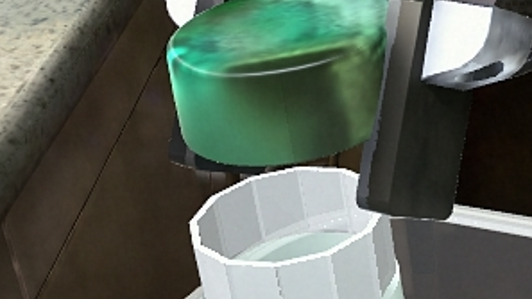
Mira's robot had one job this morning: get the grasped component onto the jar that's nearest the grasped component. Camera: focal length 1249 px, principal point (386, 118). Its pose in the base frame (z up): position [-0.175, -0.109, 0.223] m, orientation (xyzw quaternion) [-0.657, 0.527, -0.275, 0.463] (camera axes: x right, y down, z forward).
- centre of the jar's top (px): (287, 213)
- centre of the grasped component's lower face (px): (295, 113)
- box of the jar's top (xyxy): [189, 166, 385, 266]
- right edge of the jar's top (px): (385, 195)
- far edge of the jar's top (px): (280, 169)
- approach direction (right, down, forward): [0.13, 0.90, 0.42]
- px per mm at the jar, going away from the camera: 2.6
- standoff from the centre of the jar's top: 16 mm
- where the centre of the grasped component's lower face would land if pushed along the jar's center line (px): (309, 191)
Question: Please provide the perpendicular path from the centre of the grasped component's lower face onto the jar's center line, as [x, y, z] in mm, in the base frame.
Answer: [-8.4, 1.1, 0.0]
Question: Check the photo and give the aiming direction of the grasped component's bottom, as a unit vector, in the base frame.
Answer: [0.00, 0.00, -1.00]
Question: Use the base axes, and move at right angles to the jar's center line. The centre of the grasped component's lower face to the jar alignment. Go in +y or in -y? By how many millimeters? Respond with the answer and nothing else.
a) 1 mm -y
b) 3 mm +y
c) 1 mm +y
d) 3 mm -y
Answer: c
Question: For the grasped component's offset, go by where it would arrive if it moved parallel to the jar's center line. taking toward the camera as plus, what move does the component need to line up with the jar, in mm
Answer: +7 mm
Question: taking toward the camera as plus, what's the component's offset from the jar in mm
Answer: -7 mm
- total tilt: 0°
